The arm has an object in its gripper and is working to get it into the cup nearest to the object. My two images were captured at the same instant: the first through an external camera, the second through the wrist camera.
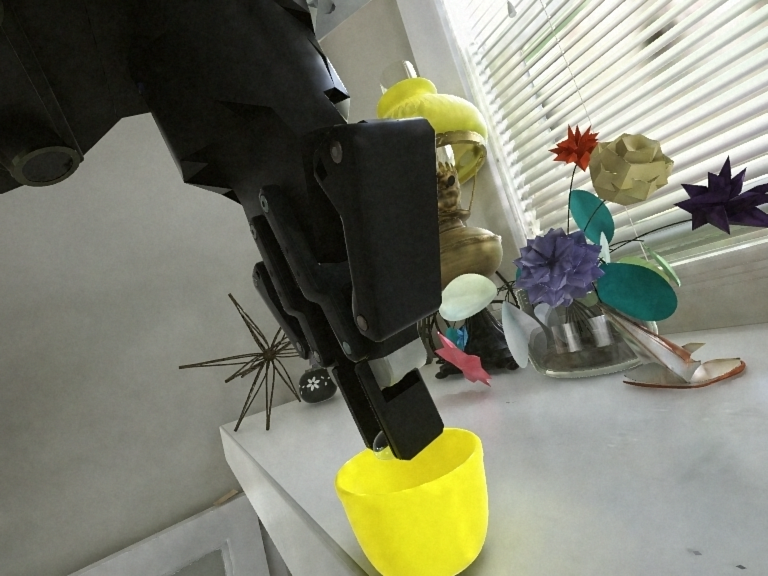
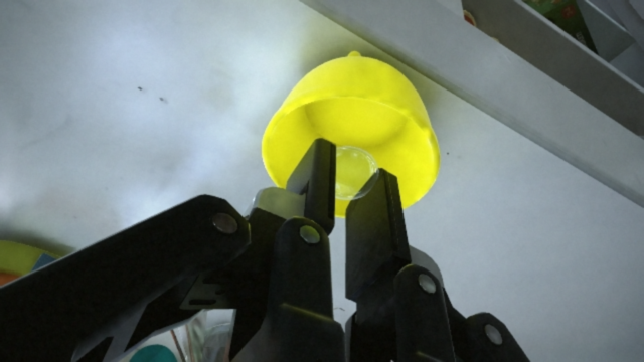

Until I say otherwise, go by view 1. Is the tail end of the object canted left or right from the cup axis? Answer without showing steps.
Left
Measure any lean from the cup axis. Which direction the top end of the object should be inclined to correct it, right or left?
It should be inclined to the right.
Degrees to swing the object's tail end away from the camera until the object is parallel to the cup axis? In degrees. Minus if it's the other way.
+5.0
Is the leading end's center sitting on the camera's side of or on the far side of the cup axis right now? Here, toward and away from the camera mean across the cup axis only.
Camera's side
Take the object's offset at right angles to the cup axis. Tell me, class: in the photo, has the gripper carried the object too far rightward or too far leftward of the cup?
It has carried it too far leftward.
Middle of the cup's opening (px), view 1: [406, 456]
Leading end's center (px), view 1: [399, 447]
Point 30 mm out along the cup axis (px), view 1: [386, 380]
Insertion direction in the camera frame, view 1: [0.26, 0.96, -0.14]
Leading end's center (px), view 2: [347, 168]
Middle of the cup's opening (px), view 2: [348, 165]
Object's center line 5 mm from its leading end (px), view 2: [347, 178]
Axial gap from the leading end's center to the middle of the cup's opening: 4.8 mm
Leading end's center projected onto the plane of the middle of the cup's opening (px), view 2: [348, 157]
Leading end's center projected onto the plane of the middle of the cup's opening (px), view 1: [402, 460]
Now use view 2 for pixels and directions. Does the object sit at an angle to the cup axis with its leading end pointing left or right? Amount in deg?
5.3° left
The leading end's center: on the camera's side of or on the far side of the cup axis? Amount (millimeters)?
3.5 mm to the camera's side
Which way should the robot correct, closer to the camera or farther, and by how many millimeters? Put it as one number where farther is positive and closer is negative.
+3.5 mm
